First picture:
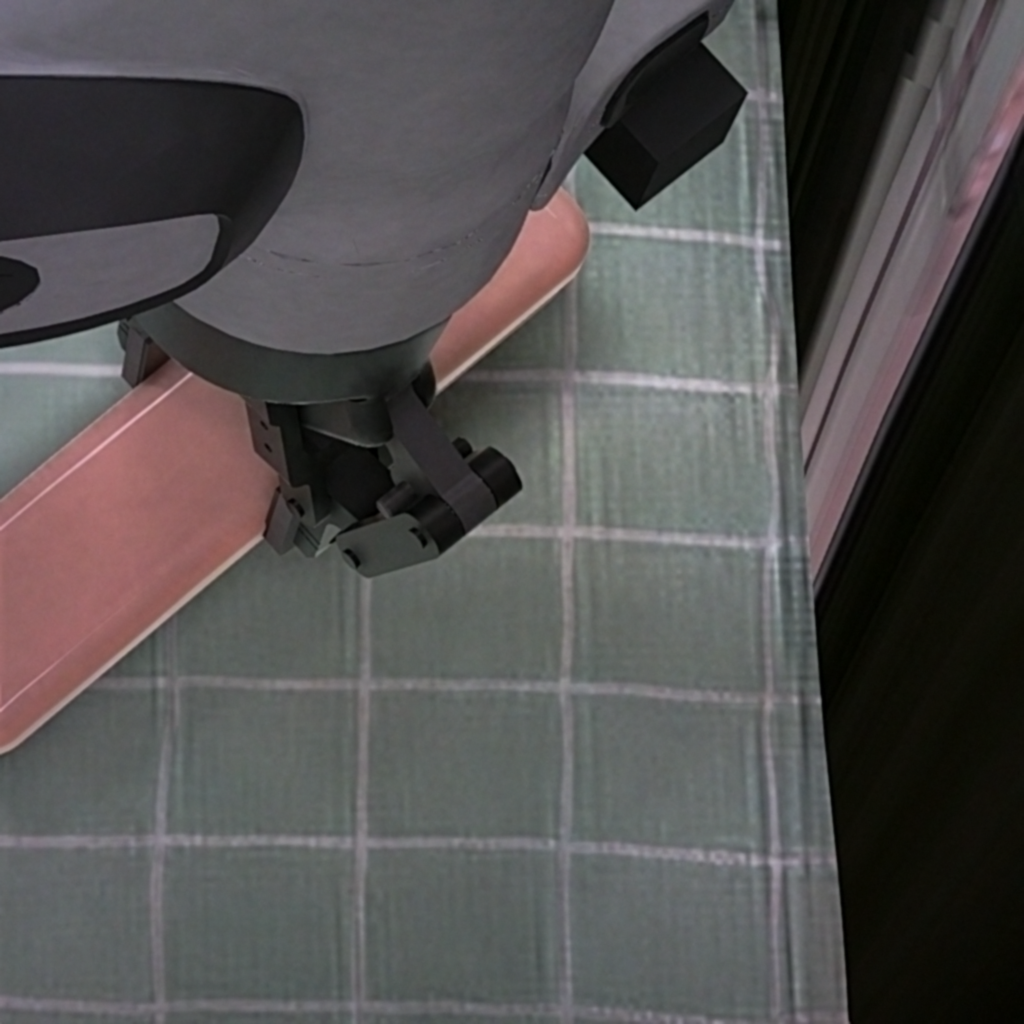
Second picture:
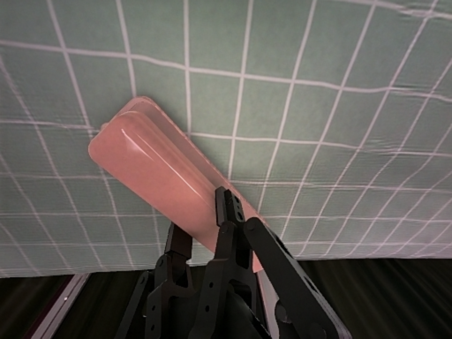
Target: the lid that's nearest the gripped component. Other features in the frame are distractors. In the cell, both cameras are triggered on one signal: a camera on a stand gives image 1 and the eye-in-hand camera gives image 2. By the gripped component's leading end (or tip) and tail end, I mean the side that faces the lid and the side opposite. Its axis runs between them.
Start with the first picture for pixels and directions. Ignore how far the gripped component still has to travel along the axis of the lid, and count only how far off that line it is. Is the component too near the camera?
Yes
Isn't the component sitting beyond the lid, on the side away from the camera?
No
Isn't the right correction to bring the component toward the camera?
No
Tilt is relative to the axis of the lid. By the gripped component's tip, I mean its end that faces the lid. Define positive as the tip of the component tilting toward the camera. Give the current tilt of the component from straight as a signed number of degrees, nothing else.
-4
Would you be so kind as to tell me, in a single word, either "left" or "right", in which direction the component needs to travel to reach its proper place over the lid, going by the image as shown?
left
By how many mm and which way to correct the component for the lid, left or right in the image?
5 mm left
